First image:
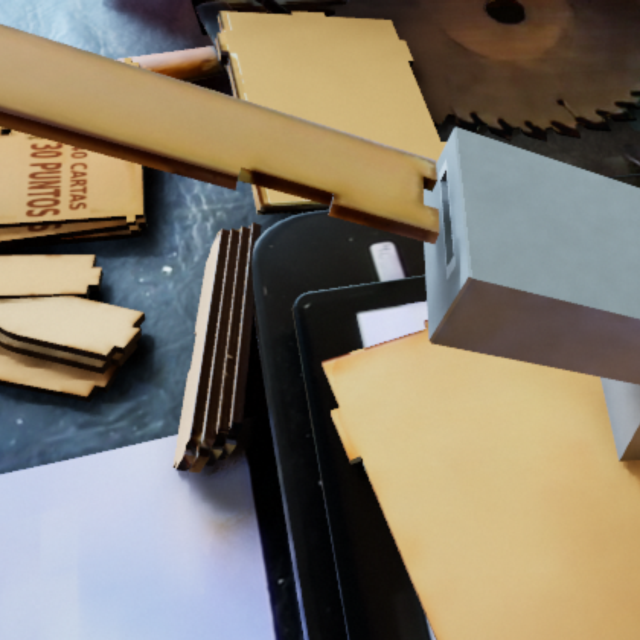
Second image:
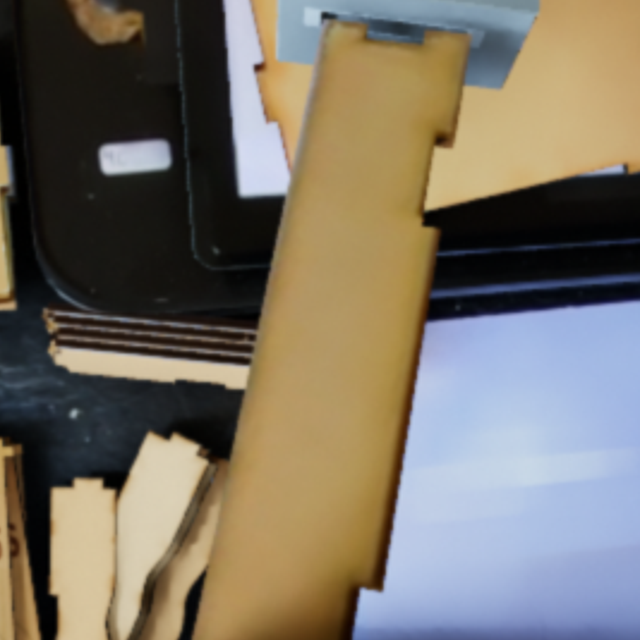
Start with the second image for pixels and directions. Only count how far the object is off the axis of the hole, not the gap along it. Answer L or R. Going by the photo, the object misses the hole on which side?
R
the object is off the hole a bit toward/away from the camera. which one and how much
toward, 3.4 mm
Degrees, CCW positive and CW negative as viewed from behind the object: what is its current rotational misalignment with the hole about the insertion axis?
6°
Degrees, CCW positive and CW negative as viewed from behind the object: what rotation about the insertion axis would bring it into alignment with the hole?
-6°
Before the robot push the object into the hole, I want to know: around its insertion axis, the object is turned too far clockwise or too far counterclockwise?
Too far counterclockwise
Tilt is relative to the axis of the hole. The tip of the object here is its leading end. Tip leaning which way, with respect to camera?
Toward the camera.
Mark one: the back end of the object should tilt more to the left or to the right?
right
